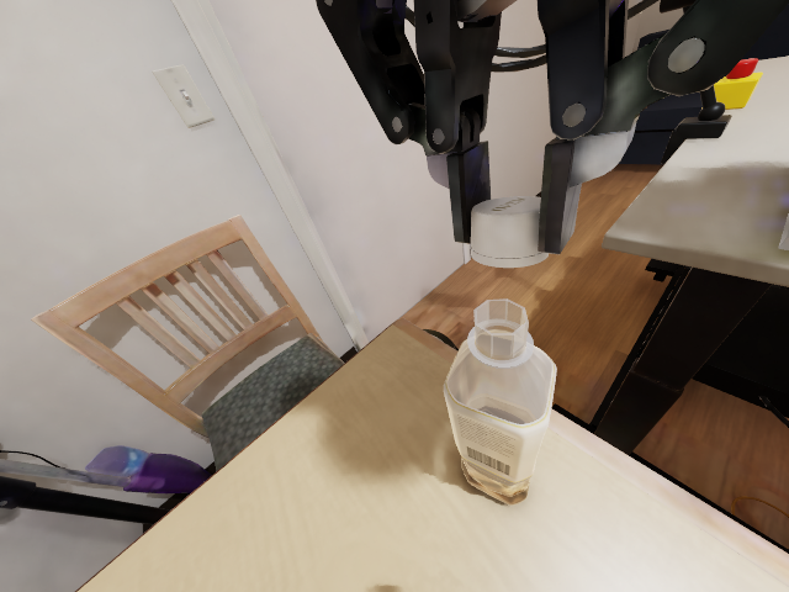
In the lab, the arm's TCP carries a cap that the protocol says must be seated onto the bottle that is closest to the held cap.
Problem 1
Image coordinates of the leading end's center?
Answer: (507, 253)
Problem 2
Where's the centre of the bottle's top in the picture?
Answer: (500, 316)
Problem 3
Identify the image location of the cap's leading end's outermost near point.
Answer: (507, 268)
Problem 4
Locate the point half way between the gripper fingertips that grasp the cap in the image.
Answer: (510, 239)
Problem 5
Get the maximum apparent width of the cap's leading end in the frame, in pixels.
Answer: 78 px
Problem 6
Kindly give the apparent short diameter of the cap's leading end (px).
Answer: 28 px
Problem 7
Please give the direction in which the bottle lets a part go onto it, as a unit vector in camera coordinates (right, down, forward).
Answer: [0.23, 0.74, 0.63]
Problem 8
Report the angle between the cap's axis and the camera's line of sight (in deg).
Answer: 67°
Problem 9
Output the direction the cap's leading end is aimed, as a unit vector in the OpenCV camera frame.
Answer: [0.17, 0.85, 0.50]
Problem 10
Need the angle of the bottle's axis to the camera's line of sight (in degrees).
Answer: 44°
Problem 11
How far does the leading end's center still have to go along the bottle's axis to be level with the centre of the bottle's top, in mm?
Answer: 29.6 mm
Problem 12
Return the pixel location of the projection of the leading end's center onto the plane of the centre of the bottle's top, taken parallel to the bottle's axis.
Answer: (505, 301)
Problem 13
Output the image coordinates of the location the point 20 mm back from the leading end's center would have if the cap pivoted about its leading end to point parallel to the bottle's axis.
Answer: (509, 210)
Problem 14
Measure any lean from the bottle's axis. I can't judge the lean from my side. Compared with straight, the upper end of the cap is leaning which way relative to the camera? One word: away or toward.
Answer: away
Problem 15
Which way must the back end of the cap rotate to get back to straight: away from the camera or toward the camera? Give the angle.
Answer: Toward the camera, 11°
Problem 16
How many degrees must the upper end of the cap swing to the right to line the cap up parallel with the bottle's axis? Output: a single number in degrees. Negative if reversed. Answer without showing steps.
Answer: 0
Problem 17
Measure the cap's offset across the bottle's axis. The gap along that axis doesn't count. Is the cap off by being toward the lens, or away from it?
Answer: Away from the lens, 10.3 mm.
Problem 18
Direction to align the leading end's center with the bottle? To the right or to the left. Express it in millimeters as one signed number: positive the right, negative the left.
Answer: -2.4
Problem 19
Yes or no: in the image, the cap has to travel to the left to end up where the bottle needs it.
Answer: Yes
